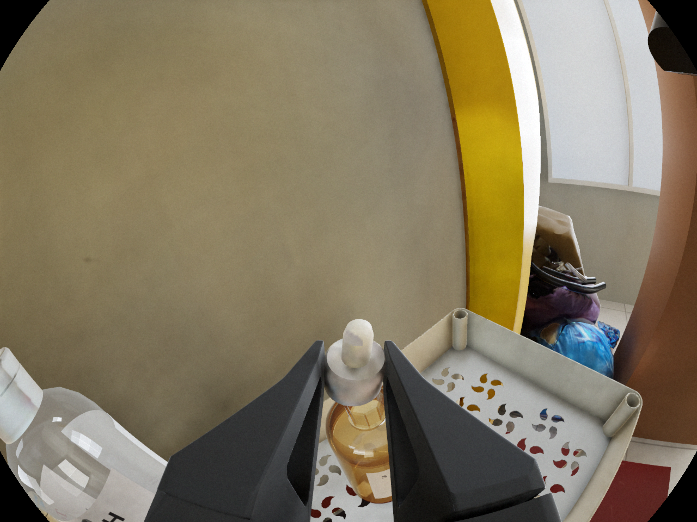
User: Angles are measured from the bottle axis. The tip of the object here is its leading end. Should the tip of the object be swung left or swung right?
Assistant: It should be swung right.
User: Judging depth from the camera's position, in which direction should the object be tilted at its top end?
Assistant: Away from the camera's position
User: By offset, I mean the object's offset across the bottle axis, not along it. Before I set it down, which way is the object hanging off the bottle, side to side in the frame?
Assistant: Left
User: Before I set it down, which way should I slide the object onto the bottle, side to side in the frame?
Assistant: Right
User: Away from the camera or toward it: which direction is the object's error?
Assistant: Toward the camera.
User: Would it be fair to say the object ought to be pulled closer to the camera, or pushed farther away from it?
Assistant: pushed
